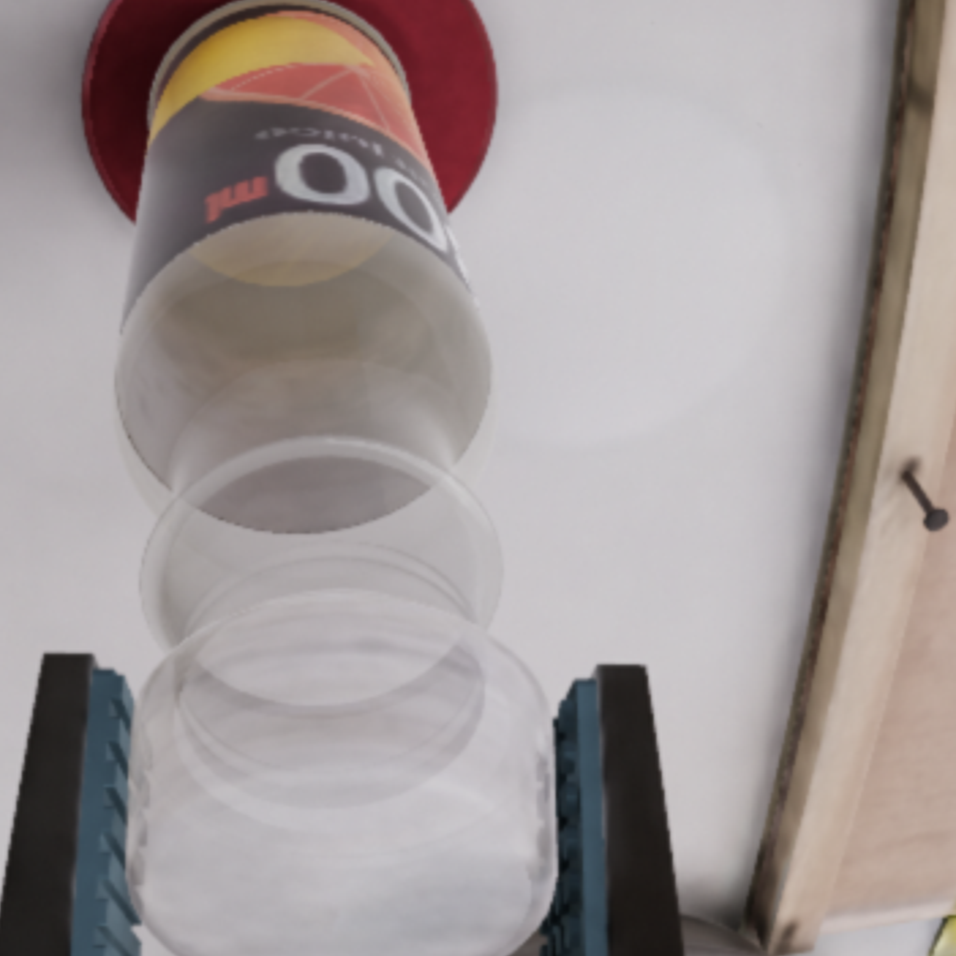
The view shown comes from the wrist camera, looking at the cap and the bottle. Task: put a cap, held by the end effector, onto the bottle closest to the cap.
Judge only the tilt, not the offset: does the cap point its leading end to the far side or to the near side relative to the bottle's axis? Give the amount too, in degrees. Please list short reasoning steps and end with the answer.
If it were straight, the cap would be seen about 46° from end-on
It's seen about 50° from end-on
Its back end leans 50 - 46 = 4° to the far side, so its leading end points to the near side
=> Near side, 4°
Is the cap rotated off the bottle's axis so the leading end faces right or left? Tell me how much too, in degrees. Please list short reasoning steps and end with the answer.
Leading end at (341, 735)
20 mm back along its center line: (341, 902)
If it were straight, that would be at (356, 892)
The difference has a component of 15.7 px left
At about 10.96 px/mm, that's 15.7 / 10.96 = 1.4 mm
Its back end leans asin(1.4 / 20) = 4° that way, so its leading end points right
=> Right, 4°
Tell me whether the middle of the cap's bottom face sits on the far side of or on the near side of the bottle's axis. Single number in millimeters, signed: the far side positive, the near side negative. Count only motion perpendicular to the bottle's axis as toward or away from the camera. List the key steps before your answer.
Leading end at (341, 735), bottle at (330, 687)
Gap along the axis ≈ 8.8 mm
Pushed straight on, it lands at (336, 675)
Its miss has a component of 10.7 px to the near side
Scale that way ≈ 6.88 px/mm
Offset = 10.7 / 6.88 = 1.6 mm
=> -1.6
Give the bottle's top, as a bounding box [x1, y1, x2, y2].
[176, 565, 486, 791]
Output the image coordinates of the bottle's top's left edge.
(173, 701)
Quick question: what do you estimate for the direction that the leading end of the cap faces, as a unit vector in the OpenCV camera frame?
[0.01, -0.76, 0.64]
